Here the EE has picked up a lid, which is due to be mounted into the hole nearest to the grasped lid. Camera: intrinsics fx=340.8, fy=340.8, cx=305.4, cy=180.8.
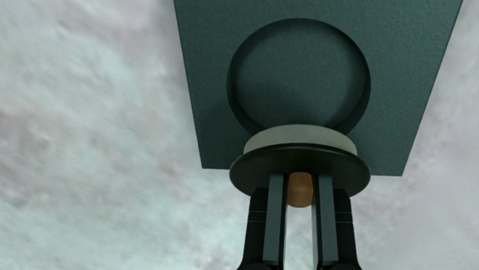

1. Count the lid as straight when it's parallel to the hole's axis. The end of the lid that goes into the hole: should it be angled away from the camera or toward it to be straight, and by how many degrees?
Away from the camera, 24°

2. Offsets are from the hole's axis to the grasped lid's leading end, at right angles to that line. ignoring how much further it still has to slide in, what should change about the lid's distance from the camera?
make it closer

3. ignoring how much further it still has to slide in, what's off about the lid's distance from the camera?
it's too far

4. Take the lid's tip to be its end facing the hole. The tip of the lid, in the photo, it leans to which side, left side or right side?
right
